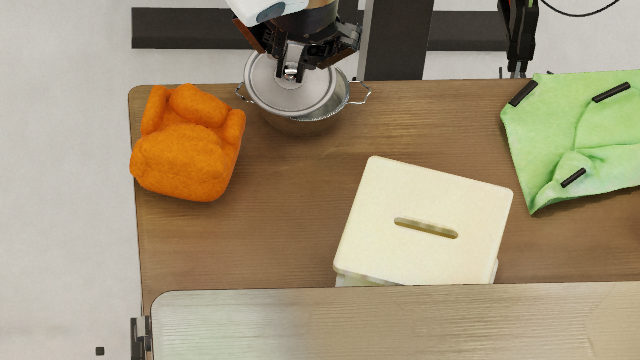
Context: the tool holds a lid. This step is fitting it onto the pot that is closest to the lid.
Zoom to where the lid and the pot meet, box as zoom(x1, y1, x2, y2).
zoom(160, 0, 410, 250)
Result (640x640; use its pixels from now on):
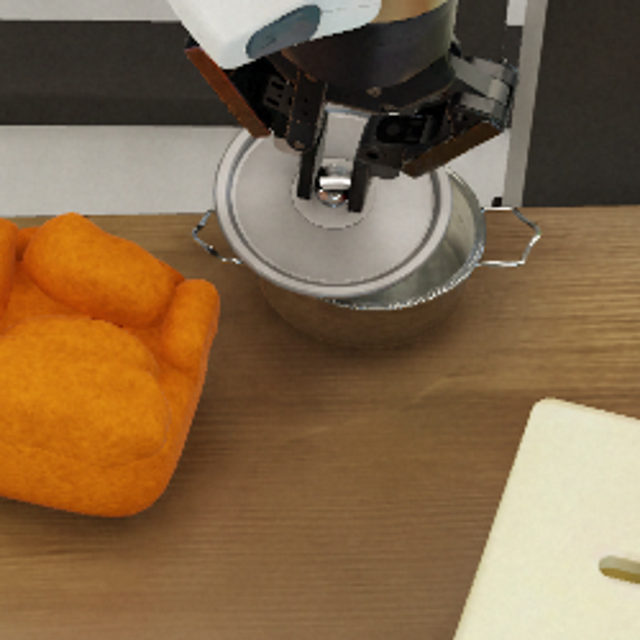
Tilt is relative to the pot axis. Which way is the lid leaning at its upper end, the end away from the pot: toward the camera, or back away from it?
Toward the camera
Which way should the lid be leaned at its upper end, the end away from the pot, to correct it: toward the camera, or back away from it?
Back away from it
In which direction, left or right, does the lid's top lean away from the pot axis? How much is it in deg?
left, 1°
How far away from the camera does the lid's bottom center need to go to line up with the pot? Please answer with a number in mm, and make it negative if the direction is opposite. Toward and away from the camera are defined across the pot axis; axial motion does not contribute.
7.7
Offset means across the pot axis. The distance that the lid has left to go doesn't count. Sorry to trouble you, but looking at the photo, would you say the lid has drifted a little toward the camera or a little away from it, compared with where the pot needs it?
toward
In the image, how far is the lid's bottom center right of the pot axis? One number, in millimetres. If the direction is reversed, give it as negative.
-16.4
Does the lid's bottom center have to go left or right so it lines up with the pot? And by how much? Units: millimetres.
right, 16.4 mm
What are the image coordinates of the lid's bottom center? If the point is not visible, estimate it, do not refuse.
[330, 203]
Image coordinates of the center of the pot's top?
[367, 222]
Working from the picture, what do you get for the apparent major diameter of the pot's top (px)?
238 px
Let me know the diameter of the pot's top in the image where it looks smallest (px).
168 px
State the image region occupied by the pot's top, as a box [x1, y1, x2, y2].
[248, 139, 486, 309]
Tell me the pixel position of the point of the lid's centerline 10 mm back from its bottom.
[331, 190]
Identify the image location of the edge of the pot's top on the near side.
[358, 308]
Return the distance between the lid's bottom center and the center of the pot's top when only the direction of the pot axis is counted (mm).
16.2 mm
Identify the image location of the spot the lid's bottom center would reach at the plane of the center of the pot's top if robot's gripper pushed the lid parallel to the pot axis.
[327, 231]
